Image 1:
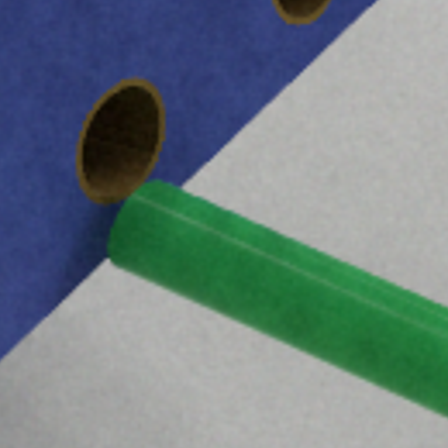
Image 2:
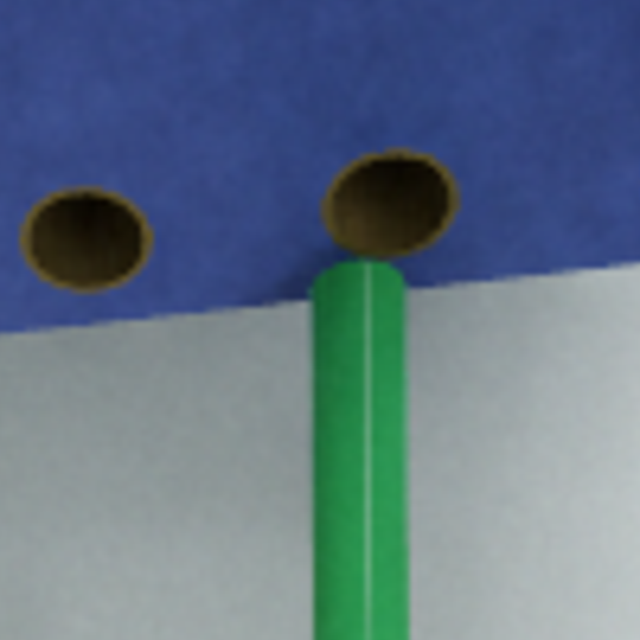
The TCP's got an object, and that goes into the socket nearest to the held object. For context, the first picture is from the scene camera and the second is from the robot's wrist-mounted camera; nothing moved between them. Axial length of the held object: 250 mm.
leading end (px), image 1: (140, 224)
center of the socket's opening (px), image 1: (121, 141)
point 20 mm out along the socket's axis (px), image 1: (313, 191)
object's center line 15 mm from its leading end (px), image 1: (285, 292)
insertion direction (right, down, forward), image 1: [-0.69, -0.18, 0.70]
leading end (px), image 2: (358, 291)
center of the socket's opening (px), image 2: (389, 205)
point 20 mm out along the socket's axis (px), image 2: (394, 386)
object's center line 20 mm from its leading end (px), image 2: (356, 499)
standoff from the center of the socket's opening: 2.5 mm
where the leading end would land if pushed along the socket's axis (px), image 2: (357, 270)
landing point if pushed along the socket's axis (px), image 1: (116, 218)

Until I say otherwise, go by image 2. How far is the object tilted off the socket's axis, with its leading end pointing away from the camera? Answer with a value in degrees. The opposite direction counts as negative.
-11

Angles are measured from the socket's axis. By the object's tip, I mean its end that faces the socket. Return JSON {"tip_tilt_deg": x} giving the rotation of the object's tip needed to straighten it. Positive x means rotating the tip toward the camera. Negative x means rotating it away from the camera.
{"tip_tilt_deg": -11}

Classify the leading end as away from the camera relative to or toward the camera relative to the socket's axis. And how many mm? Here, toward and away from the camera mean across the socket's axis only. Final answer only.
6.0 mm away

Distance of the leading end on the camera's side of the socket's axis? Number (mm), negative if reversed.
-6.0

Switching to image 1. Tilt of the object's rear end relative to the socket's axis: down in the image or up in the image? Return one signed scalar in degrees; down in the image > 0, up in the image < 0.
8
